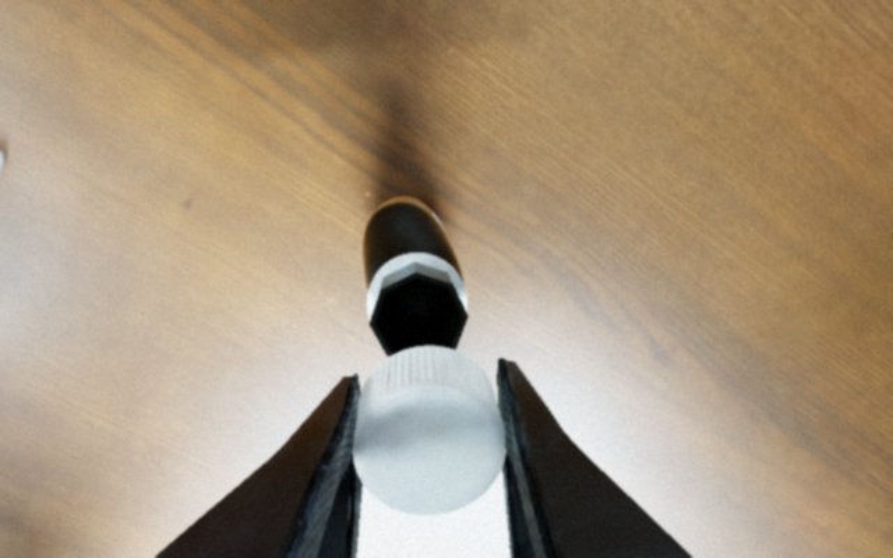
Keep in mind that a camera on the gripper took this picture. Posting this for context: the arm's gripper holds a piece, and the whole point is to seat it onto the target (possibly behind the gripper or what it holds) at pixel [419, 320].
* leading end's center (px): (427, 407)
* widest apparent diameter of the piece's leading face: 136 px
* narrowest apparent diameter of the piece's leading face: 120 px
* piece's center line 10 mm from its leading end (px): (429, 434)
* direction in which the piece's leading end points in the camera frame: [-0.08, -0.27, 0.96]
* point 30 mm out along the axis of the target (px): (424, 371)
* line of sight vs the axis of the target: 19°
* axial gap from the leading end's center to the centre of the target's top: 18 mm
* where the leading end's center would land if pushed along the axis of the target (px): (424, 372)
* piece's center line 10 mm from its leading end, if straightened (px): (430, 433)
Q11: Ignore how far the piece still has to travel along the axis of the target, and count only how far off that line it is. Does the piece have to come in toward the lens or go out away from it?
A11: in
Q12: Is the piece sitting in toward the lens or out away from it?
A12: out
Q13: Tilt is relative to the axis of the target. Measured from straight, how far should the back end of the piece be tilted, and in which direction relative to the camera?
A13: 2°, toward the camera
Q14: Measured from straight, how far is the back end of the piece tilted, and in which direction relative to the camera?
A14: 2°, away from the camera
